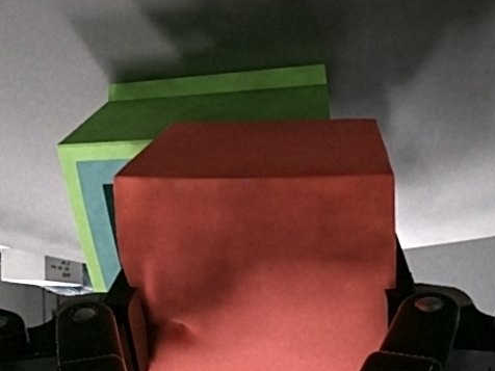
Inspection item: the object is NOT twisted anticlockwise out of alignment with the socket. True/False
True
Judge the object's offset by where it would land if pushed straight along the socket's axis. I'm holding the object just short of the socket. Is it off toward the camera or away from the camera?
It's off toward the camera.
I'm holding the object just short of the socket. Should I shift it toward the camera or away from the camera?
I should shift it away from the camera.
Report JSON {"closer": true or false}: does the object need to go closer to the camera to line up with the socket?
{"closer": false}
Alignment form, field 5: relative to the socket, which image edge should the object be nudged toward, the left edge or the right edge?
Left edge
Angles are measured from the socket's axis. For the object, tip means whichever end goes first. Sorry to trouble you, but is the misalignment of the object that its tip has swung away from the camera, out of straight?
Yes
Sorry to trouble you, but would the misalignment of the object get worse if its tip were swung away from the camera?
Yes
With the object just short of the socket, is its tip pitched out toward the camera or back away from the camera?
Back away from the camera
